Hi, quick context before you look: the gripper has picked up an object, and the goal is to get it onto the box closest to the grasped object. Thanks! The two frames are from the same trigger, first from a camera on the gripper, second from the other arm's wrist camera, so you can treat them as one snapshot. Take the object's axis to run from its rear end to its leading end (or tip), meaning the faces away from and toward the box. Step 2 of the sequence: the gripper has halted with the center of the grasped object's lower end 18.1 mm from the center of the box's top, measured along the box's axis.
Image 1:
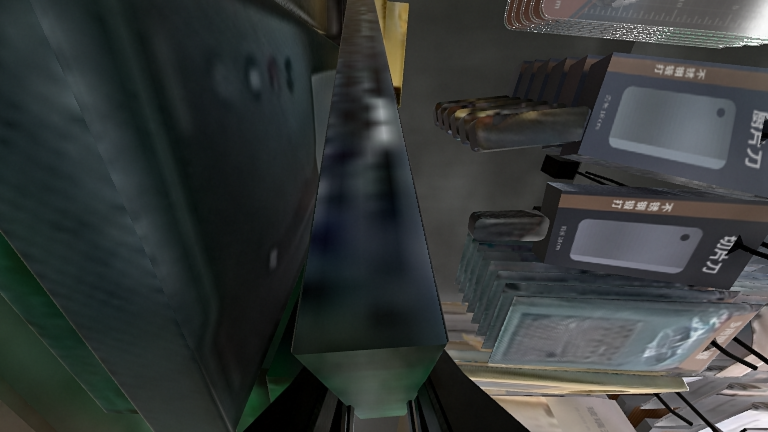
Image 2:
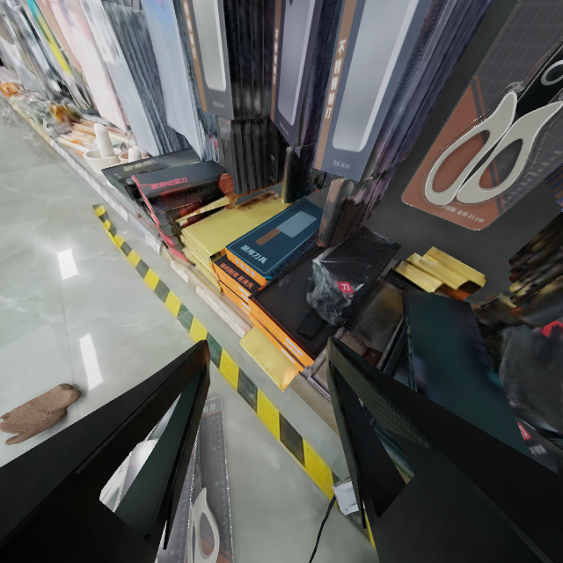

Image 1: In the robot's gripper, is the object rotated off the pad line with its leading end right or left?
left
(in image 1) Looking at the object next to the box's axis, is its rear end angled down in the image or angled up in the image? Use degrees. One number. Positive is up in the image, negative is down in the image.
6.6
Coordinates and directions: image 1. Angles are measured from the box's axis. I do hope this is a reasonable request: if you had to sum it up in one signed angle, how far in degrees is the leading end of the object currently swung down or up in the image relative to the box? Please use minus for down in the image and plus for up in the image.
-6.6°
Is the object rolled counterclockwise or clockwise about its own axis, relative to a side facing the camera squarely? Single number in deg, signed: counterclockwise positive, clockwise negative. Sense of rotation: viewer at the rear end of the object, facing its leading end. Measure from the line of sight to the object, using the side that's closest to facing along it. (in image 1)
29.9
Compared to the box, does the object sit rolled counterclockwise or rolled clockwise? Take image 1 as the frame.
counterclockwise
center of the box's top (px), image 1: [325, 133]
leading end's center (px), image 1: [351, 134]
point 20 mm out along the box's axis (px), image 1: [354, 136]
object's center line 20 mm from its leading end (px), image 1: [381, 133]
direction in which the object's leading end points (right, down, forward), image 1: [-1.00, 0.06, -0.03]
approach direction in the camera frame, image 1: [-1.00, -0.06, -0.05]
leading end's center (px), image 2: [444, 370]
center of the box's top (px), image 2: [437, 372]
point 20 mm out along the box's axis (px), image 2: [446, 369]
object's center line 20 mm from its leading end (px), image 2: [454, 365]
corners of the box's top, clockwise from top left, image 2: [426, 297], [486, 331], [457, 517], [366, 430]
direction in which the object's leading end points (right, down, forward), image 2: [-0.01, 0.69, 0.73]
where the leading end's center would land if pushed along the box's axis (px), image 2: [436, 372]
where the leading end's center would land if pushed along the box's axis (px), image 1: [324, 132]
